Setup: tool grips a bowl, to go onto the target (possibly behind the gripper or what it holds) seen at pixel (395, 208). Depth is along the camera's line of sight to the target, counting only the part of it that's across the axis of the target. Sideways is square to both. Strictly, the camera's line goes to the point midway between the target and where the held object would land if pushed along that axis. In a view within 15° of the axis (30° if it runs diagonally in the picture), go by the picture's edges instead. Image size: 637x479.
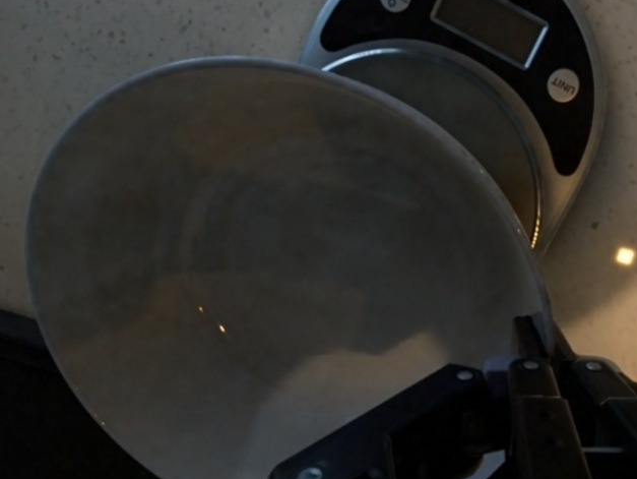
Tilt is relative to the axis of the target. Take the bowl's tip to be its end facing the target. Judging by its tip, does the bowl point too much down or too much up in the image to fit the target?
up
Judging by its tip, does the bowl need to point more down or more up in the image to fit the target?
down
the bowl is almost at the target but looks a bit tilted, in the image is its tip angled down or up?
its tip is angled up.
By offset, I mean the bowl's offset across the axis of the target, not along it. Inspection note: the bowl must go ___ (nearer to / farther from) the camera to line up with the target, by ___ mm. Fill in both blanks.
Nearer to, 32.0 mm
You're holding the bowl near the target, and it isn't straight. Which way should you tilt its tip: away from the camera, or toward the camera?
away
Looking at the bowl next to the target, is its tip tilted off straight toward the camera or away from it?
Its tip is tilted off toward the camera.
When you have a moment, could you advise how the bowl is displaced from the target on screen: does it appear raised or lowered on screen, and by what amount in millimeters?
Lowered, 16.3 mm
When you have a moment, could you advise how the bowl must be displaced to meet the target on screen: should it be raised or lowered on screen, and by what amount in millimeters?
Raised, 16.3 mm
